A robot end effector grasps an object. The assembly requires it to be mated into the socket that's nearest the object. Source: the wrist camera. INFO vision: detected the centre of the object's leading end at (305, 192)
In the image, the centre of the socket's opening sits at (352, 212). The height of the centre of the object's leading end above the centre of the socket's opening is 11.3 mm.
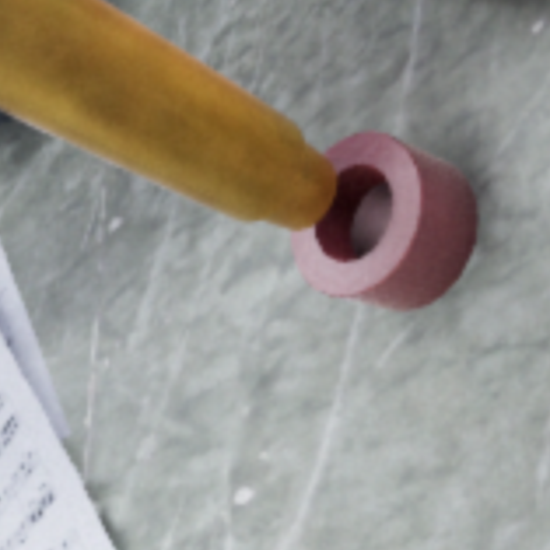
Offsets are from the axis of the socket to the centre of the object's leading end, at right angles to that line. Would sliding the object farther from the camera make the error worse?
Yes
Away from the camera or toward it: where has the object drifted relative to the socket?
Away from it
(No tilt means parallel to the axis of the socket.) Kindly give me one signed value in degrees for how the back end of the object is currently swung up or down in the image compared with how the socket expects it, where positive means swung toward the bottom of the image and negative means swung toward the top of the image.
-6°
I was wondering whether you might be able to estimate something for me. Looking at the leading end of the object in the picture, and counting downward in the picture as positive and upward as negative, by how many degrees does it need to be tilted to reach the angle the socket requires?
-6°
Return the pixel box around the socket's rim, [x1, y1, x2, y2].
[314, 163, 392, 262]
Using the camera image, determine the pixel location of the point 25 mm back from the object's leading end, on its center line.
(251, 163)
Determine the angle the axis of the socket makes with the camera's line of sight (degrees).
39
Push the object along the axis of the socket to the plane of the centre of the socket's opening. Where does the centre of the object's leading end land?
(328, 200)
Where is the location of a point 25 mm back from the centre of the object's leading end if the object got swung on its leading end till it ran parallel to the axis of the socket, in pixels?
(248, 172)
